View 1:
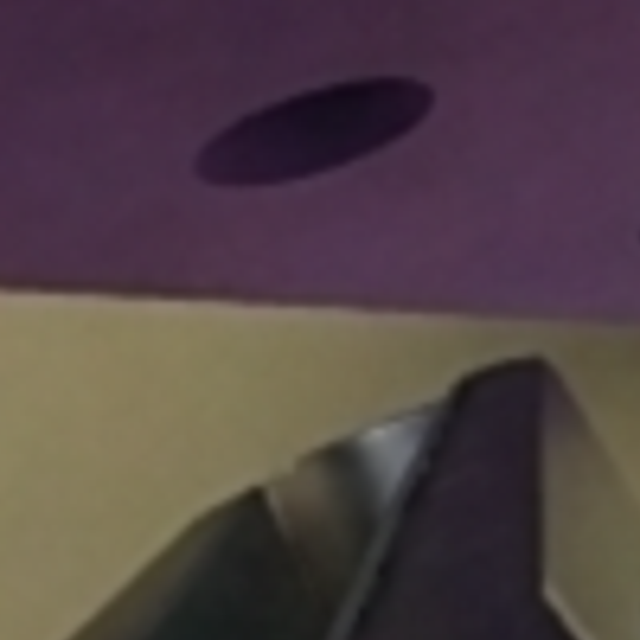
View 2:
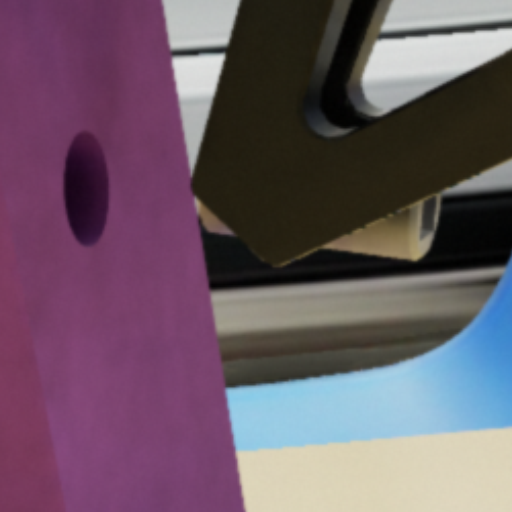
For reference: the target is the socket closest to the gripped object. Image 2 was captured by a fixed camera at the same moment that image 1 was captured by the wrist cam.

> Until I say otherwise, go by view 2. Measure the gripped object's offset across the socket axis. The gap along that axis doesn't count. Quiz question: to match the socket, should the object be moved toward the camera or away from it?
Away from it
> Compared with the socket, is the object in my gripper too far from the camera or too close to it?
It's too close to the camera.
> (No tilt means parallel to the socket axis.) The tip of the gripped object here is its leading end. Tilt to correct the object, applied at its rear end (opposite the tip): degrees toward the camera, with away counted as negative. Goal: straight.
2°
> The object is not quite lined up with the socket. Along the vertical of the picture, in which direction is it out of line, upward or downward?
Upward
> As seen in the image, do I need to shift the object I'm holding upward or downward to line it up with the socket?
downward
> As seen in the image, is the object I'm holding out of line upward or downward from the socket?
upward
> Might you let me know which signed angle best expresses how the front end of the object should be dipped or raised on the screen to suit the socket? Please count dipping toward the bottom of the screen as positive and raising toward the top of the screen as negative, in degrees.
+9°
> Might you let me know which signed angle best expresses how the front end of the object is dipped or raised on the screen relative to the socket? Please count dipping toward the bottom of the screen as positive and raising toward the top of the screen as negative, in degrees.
-9°
